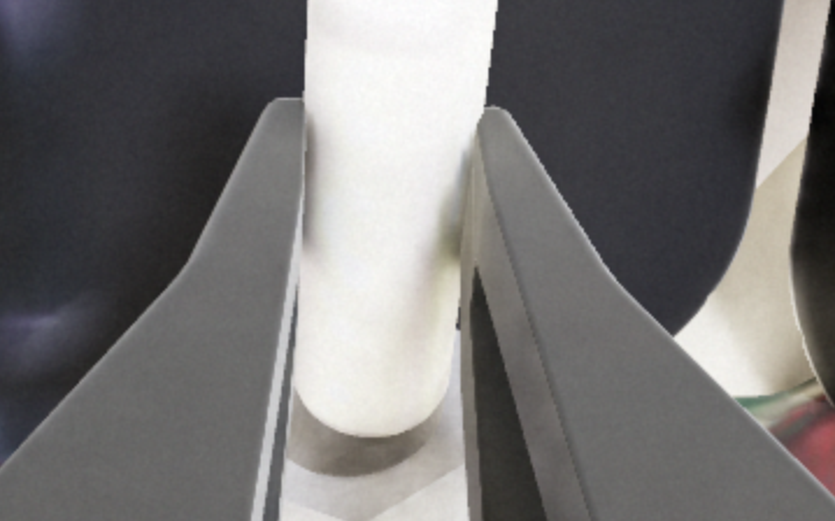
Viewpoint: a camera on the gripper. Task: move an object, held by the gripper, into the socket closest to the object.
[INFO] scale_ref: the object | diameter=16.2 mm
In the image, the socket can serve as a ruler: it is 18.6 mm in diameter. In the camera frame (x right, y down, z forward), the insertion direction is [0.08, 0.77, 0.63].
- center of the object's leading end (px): x=369, y=388
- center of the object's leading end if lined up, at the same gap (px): x=353, y=389

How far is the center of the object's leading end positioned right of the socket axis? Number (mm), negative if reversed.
2
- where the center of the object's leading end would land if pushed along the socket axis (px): x=372, y=404
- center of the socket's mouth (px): x=356, y=405
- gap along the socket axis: 3 mm
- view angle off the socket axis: 41°

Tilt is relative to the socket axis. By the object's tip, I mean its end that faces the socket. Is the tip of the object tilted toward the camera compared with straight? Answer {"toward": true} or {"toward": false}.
{"toward": false}

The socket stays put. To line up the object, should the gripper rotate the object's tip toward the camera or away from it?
Rotate the tip 2° toward the camera.
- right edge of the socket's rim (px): x=443, y=387
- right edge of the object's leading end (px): x=438, y=382
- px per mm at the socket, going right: 9.6

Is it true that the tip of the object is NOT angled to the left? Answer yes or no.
no
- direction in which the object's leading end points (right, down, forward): [-0.10, 0.76, 0.64]
